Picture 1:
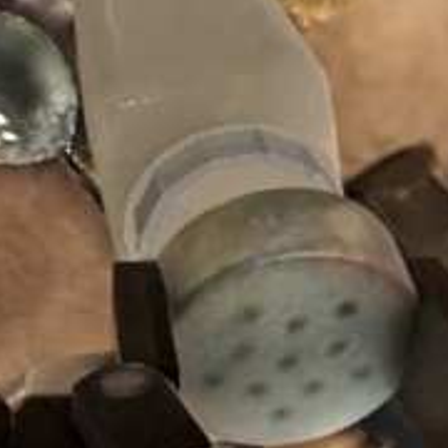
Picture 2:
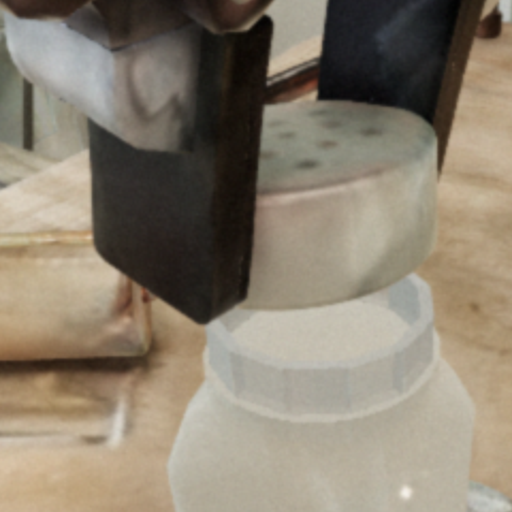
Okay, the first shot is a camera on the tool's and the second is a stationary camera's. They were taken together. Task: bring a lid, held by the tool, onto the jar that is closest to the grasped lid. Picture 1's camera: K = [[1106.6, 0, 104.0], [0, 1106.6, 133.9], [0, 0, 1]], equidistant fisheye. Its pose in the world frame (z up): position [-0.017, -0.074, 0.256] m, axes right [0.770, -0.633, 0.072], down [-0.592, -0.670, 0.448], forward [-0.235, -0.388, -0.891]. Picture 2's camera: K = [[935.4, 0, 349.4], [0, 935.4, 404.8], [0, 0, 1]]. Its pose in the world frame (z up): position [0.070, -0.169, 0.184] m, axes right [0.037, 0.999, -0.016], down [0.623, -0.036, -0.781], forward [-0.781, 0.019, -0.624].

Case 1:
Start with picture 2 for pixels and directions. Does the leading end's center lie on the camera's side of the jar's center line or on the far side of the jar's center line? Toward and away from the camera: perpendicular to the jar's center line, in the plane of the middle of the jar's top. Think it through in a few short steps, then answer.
Picture 2: leading end at (300, 246), jar at (319, 302)
Picture 1: leading end at (272, 289), jar at (245, 248)
Let g be the gap along the axis, d the offset away from picture 2's camera, and s the offset to the right in picture 2
s ≈ -2.5 mm
In picture 2 it looks 8.1 mm out along the axis: 0.85 g + 0.53 d + 0.01 s = 8.1
In picture 1 it looks 1.9 mm across the axis (right is positive): -0.93 d - 0.36 s = 1.9
Solving: g = 10.2 mm, d = -1.1 mm
Final answer: camera's side
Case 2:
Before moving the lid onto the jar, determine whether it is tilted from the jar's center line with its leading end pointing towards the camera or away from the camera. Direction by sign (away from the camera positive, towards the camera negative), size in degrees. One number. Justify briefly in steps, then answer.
Leading end at (300, 246)
10 mm back along its center line: (292, 180)
If it were straight, that would be at (296, 182)
The difference has a component of 2.4 px away from the camera
At about 3.13 px/mm, that's 2.4 / 3.13 = 0.8 mm
Its tail end leans asin(0.8 / 10) = 5° that way, so its leading end points towards the camera
Final answer: -5
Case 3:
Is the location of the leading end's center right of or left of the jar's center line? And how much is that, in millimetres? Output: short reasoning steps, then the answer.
Leading end at (300, 246), jar at (319, 302)
Gap along the axis ≈ 10.3 mm
Pushed straight on, it lands at (303, 306)
Its miss has a component of 16.2 px left
Scale that way ≈ 6.54 px/mm
Offset = 16.2 / 6.54 = 2.5 mm
Final answer: 2.5 mm left
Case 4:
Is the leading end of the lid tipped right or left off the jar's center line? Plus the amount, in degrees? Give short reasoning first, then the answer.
Leading end at (300, 246)
10 mm back along its center line: (292, 180)
If it were straight, that would be at (296, 182)
The difference has a component of 3.7 px left
At about 7.19 px/mm, that's 3.7 / 7.19 = 0.5 mm
Its tail end leans asin(0.5 / 10) = 3° that way, so its leading end points right
Final answer: 3° right
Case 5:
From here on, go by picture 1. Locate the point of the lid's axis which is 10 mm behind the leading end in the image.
(283, 332)
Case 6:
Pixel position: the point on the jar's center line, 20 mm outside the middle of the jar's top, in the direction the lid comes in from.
(269, 320)
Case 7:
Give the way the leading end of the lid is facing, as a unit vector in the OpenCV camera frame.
[-0.05, -0.53, 0.85]
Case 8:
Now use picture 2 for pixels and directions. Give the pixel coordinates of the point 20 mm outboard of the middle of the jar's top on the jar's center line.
(314, 180)
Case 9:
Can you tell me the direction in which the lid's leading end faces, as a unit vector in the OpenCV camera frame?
[0.07, 0.82, 0.56]
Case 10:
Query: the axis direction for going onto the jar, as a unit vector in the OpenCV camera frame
[0.02, 0.78, 0.62]
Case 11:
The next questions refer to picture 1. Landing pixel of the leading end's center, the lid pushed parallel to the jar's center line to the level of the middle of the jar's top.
(259, 253)
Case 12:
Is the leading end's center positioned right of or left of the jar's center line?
right
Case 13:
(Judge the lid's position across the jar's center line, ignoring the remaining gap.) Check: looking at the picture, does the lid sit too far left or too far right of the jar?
Too far right
